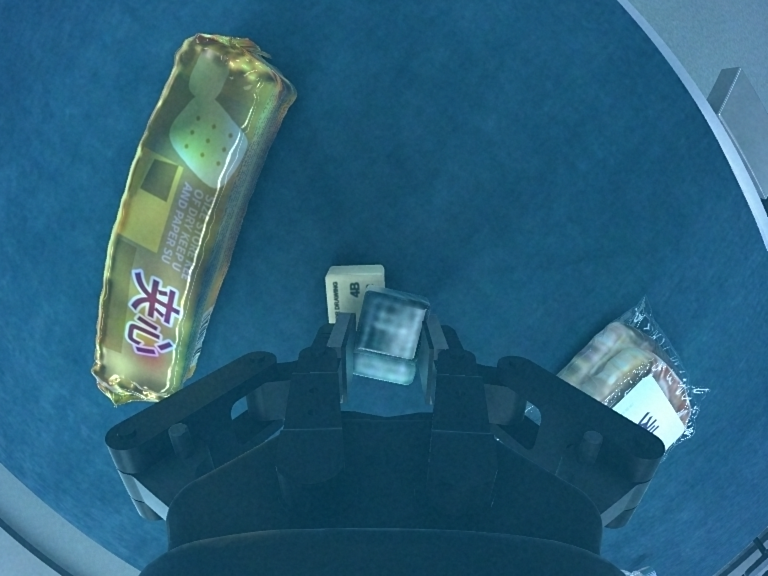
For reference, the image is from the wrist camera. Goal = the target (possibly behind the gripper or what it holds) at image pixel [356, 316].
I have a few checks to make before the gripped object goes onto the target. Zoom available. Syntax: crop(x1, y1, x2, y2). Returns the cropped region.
crop(260, 210, 480, 430)
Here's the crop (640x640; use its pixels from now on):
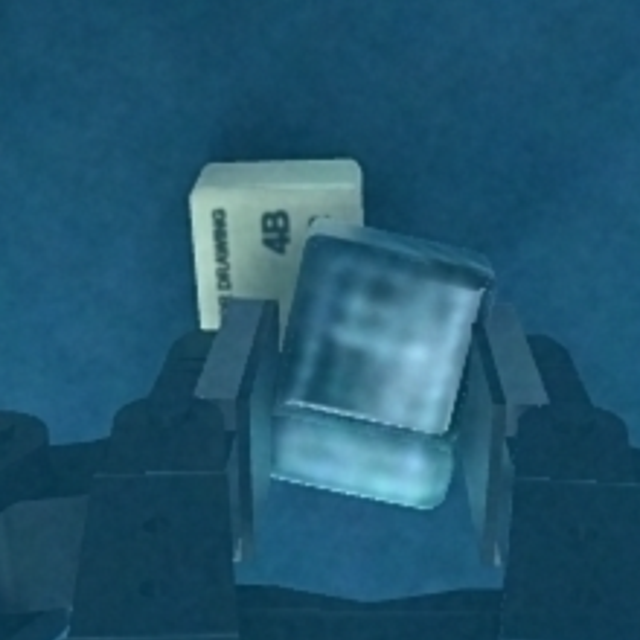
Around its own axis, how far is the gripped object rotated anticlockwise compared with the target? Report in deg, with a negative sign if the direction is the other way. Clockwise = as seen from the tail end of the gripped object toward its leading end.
-14
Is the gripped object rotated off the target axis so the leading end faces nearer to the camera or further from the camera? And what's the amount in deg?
9° further
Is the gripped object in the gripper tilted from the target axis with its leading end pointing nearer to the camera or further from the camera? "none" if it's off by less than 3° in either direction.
further
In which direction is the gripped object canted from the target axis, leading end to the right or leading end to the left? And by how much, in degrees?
1° right
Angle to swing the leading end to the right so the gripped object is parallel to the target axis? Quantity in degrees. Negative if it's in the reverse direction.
-1
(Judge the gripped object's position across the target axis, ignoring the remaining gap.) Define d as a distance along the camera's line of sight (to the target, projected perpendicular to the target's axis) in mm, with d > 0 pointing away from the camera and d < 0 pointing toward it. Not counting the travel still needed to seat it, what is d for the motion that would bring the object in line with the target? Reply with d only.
-1.9
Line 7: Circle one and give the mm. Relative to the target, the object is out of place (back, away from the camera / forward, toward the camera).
Back, away from the camera, 1.9 mm
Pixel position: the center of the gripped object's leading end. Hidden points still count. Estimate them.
[375, 345]
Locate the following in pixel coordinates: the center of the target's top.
[280, 310]
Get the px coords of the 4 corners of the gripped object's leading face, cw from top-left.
[311, 212], [490, 252], [434, 469], [264, 432]
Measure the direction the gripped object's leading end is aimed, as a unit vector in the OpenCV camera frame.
[0.01, -0.18, 0.98]
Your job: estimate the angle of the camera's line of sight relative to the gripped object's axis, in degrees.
17
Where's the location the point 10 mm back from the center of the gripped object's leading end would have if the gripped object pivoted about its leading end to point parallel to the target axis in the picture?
[375, 375]
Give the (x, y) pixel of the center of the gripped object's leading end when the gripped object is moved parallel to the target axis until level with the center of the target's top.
[374, 328]
